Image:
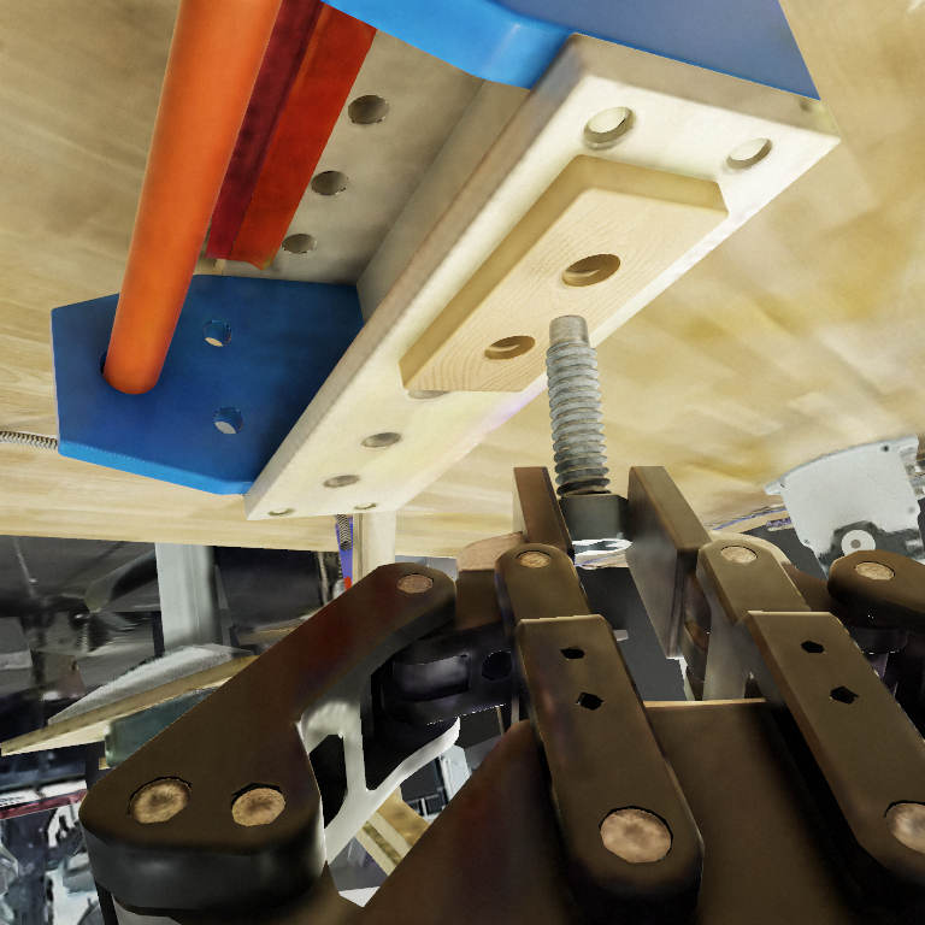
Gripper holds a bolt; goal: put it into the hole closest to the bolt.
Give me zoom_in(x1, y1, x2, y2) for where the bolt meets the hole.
zoom_in(380, 150, 740, 510)
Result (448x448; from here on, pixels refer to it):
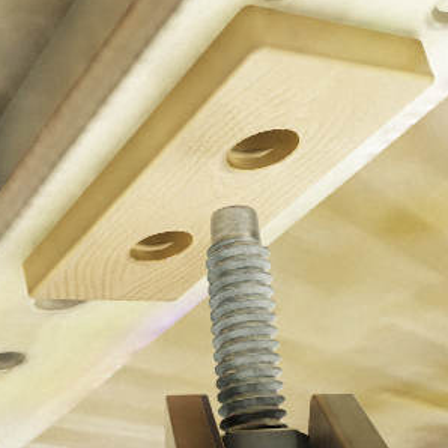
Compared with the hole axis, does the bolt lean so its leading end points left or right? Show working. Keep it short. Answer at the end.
Leading end at (233, 213)
30 mm back along its center line: (248, 374)
If it were straight, that would be at (277, 369)
The difference has a component of 29.1 px left
At about 5.96 px/mm, that's 29.1 / 5.96 = 4.9 mm
Its rear end leans asin(4.9 / 30) = 9° that way, so its leading end points right
=> right
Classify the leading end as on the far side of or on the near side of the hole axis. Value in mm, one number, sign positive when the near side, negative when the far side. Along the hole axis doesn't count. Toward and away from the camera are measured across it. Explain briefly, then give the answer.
Leading end at (233, 213), hole at (263, 151)
Gap along the axis ≈ 11.2 mm
Pushed straight in, it lands at (218, 159)
Its miss has a component of 6.3 px to the near side
Scale that way ≈ 2.63 px/mm
Offset = 6.3 / 2.63 = 2.4 mm
=> +2.4
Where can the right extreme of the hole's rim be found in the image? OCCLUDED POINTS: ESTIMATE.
(300, 139)
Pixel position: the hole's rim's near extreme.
(258, 133)
